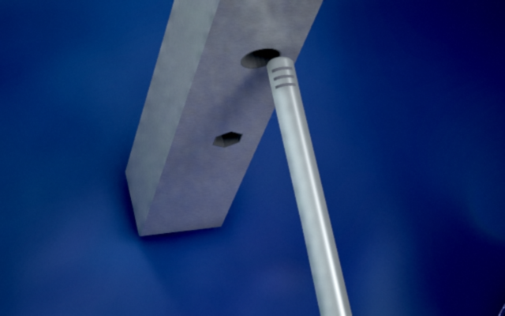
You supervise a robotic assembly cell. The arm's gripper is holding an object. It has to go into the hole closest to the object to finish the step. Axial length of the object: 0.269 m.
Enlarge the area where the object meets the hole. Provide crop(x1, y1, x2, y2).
crop(210, 30, 350, 170)
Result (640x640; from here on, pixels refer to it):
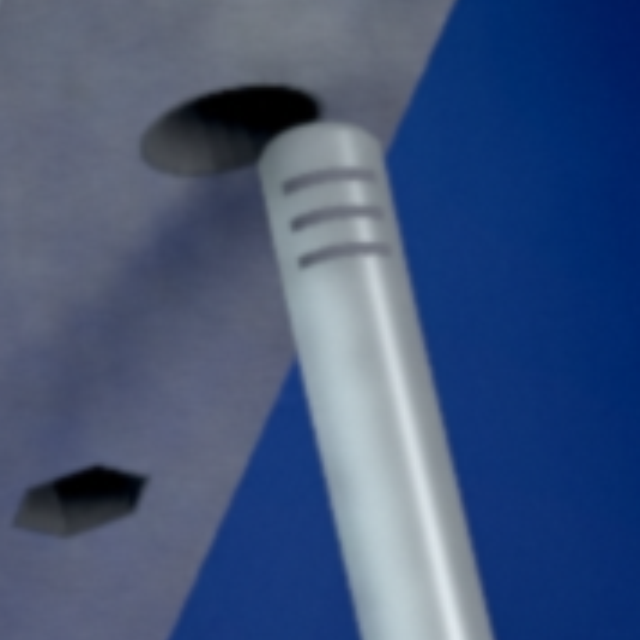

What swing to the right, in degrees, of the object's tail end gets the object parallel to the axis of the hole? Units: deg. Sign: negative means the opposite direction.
1

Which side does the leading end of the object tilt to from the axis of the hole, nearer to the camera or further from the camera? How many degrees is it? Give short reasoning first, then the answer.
If it were straight, the object would be seen about 60° from end-on
It's seen about 65° from end-on
Its tail end leans 65 - 60 = 5° further from the camera, so its leading end points nearer to the camera
=> 5 degrees nearer

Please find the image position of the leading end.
(315, 140)

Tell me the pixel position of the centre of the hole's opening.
(232, 128)

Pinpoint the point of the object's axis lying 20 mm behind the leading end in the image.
(387, 422)

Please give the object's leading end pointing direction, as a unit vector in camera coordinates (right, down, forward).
[-0.22, -0.91, 0.36]

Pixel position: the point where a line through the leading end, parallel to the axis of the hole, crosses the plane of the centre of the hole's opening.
(304, 101)
